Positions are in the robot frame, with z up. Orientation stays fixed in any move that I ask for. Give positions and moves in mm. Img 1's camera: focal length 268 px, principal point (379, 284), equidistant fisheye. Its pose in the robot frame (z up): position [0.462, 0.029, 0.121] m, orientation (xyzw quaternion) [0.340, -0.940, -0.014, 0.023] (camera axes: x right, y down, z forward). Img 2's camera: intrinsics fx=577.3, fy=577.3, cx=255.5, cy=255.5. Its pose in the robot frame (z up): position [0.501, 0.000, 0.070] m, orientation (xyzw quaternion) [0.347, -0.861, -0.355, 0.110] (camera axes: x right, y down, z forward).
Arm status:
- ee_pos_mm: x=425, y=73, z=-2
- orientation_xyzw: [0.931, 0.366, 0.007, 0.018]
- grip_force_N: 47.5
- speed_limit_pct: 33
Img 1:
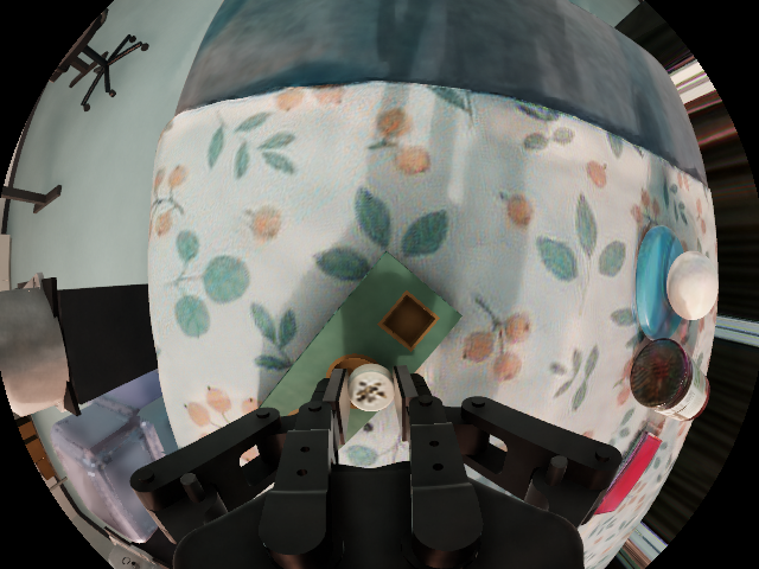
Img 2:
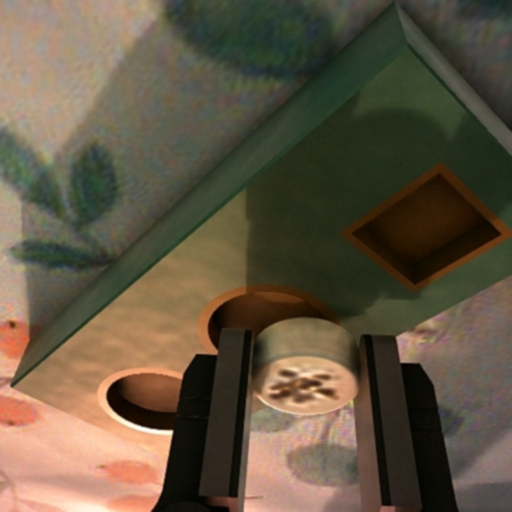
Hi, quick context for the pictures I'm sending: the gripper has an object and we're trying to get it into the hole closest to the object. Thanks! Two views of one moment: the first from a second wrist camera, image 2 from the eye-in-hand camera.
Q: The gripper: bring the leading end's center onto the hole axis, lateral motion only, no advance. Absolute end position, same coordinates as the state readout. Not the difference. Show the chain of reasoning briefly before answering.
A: Now at x=425, y=73, z=-2
Move by x=6, y=6, z=0
x: 425 + 6 = 431
y: 73 + 6 = 79
z: -2 + 0 = -2
So: x=431, y=79, z=-2
